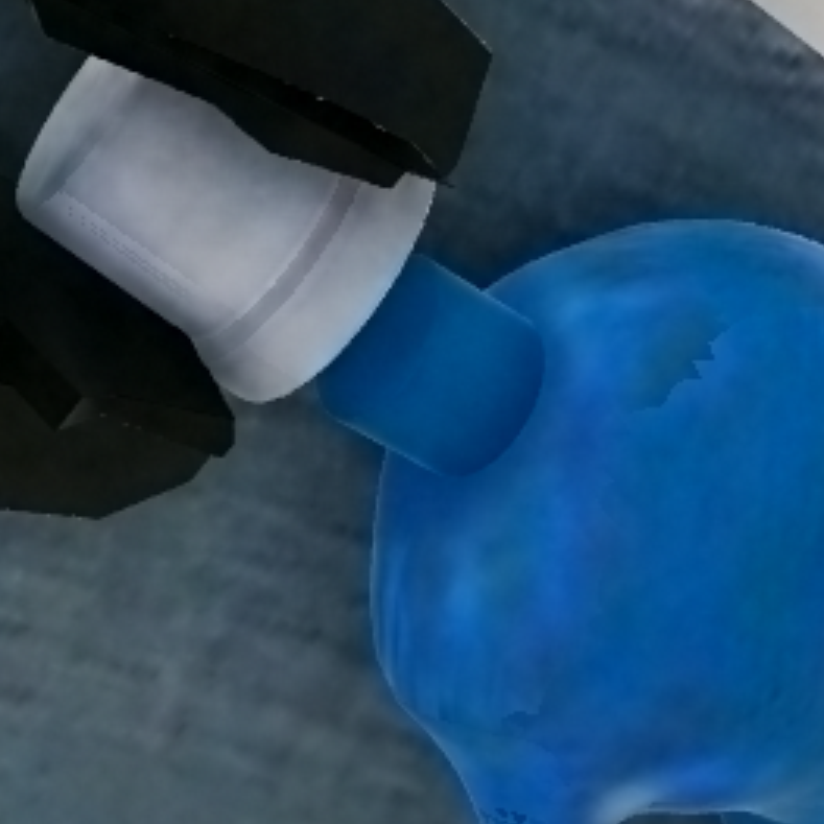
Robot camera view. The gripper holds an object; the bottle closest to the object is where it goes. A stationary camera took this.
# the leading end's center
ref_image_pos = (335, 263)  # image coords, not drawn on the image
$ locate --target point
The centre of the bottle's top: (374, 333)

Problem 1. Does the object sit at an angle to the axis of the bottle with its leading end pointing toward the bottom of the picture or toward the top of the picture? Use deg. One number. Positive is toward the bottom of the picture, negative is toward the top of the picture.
3
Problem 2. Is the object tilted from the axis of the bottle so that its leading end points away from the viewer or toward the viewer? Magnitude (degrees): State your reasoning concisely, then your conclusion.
Leading end at (335, 263)
20 mm back along its center line: (126, 123)
If it were straight, that would be at (129, 141)
The difference has a component of 16.1 px away from the viewer
At about 5.04 px/mm, that's 16.1 / 5.04 = 3.2 mm
Its back end leans asin(3.2 / 20) = 9° that way, so its leading end points toward the viewer
Answer: Toward, 9°
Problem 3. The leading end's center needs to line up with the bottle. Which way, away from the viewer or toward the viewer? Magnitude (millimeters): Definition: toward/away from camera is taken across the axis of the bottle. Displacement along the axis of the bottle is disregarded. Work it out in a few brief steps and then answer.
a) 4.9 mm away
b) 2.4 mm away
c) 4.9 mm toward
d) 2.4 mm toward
Leading end at (335, 263), bottle at (374, 333)
Gap along the axis ≈ 9.4 mm
Pushed straight on, it lands at (422, 315)
Its miss has a component of 32.3 px toward the viewer
Scale that way ≈ 6.55 px/mm
Offset = 32.3 / 6.55 = 4.9 mm
Answer: a
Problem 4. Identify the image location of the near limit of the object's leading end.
(390, 292)
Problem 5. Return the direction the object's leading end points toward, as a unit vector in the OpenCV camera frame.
[0.79, 0.53, 0.32]
